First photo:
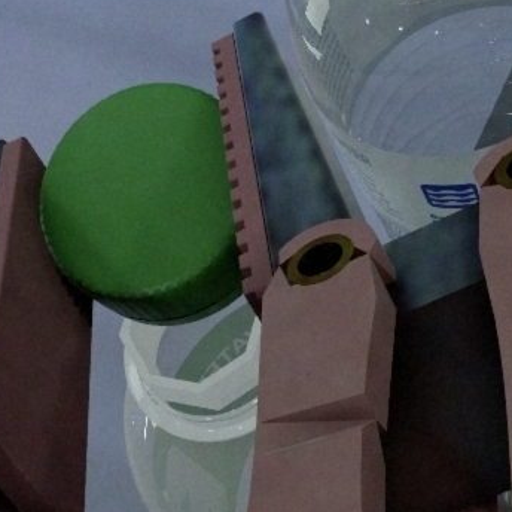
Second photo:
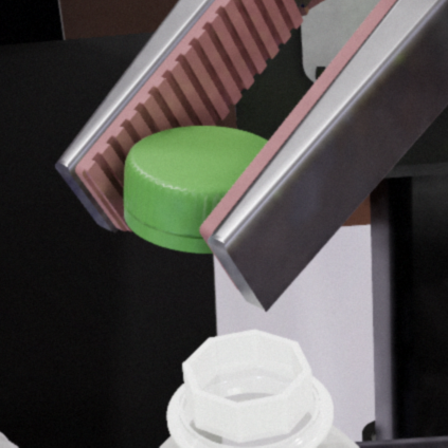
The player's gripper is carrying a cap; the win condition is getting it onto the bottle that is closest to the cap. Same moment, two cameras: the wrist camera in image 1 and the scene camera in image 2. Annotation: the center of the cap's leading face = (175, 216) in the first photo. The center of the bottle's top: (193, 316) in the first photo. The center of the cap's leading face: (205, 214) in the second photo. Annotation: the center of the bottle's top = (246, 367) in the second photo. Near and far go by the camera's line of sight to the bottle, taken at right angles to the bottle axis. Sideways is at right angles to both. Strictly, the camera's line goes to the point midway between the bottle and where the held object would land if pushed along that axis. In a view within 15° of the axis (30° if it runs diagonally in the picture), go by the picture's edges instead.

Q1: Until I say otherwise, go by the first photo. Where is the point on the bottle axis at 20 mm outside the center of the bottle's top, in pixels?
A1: (140, 262)
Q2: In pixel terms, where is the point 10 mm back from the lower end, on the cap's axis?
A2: (145, 190)
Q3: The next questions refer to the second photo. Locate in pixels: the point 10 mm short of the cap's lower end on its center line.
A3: (206, 164)
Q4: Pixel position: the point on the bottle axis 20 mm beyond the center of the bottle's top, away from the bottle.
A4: (238, 276)
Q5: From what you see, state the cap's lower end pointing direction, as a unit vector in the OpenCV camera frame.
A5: [-0.01, 0.90, 0.44]
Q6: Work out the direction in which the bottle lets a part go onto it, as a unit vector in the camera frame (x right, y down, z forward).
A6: [0.11, 0.87, 0.49]
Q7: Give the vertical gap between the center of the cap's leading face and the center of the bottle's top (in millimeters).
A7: 29.0
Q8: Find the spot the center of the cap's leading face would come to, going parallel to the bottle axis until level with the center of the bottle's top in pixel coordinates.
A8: (216, 346)
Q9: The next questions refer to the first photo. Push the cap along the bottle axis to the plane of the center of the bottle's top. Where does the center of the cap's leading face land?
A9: (248, 301)
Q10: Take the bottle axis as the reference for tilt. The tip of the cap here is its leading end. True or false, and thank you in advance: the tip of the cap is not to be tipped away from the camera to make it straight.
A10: True
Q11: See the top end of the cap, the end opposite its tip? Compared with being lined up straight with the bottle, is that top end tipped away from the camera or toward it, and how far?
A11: Toward the camera, 5.5 degrees.
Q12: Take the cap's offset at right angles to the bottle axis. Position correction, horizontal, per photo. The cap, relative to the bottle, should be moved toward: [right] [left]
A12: Left
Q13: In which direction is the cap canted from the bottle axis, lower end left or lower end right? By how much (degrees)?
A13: 4.5 degrees right
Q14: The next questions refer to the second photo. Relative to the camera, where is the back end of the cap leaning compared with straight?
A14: Away from the camera
